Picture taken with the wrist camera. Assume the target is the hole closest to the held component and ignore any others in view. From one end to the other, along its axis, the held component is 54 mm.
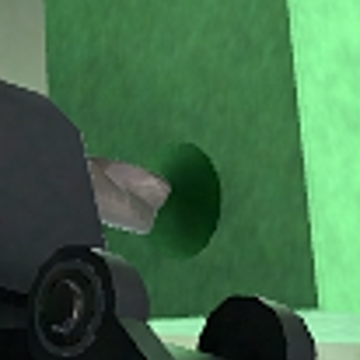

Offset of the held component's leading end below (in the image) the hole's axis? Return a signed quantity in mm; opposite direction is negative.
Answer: 0.5
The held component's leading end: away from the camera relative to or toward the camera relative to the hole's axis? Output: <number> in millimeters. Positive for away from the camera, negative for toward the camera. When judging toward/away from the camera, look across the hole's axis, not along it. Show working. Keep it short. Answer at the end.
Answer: Leading end at [159, 204], hole at [178, 200]
Gap along the axis ≈ 5.1 mm
Pushed straight in, it lands at [200, 208]
Its miss has a component of 22.3 px toward the camera
Scale that way ≈ 8.06 px/mm
Offset = 22.3 / 8.06 = 2.8 mm
=> -2.8
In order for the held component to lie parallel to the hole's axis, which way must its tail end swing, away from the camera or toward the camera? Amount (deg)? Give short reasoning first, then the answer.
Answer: Leading end at [159, 204]
10 mm back along its center line: [82, 183]
If it were straight, that would be at [75, 195]
The difference has a component of 5.8 px toward the camera
At about 7.92 px/mm, that's 5.8 / 7.92 = 0.7 mm
Its tail end leans asin(0.7 / 10) = 4° that way, so its leading end points away from the camera
=> 4 deg away
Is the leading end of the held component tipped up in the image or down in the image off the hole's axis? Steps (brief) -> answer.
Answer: Leading end at [159, 204]
10 mm back along its center line: [82, 183]
If it were straight, that would be at [75, 195]
The difference has a component of 12.7 px up in the image
At about 12.05 px/mm, that's 12.7 / 12.05 = 1.1 mm
Its tail end leans asin(1.1 / 10) = 6° that way, so its leading end points down in the image
=> Down
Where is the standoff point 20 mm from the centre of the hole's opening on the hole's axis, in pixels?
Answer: [10, 182]
